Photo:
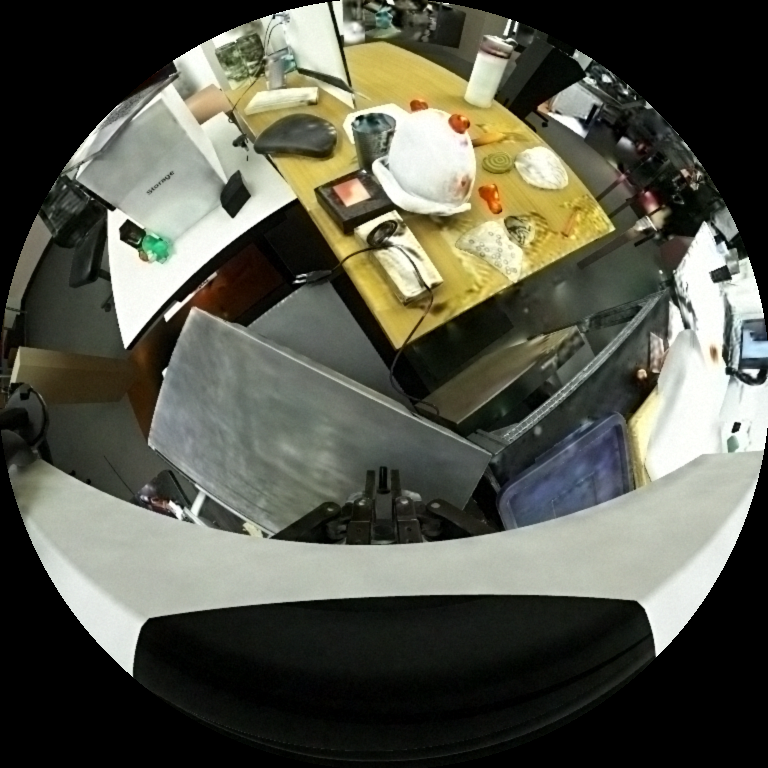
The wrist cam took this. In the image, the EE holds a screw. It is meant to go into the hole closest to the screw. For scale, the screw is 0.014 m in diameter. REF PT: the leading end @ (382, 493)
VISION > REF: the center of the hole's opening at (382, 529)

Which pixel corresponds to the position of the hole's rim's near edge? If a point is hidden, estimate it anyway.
(382, 534)
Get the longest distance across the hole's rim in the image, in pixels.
20 px
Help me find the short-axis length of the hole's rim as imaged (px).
10 px
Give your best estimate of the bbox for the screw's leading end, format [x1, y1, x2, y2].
[375, 491, 390, 495]
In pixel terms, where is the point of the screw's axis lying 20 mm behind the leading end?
(383, 468)
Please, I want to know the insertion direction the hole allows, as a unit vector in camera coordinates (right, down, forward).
[-0.02, 1.00, -0.02]
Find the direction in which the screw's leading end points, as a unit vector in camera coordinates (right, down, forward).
[-0.02, 0.99, -0.12]
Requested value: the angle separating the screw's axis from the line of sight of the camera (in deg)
73.1 degrees
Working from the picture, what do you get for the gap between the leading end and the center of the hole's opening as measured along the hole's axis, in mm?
34 mm
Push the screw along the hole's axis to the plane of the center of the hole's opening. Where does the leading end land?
(382, 531)
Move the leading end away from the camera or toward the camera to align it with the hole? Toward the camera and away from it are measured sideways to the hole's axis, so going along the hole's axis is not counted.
Away
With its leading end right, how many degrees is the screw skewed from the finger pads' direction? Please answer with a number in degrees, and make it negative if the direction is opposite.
-2.7
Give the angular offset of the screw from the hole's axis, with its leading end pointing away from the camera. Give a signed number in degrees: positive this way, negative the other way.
-5.7
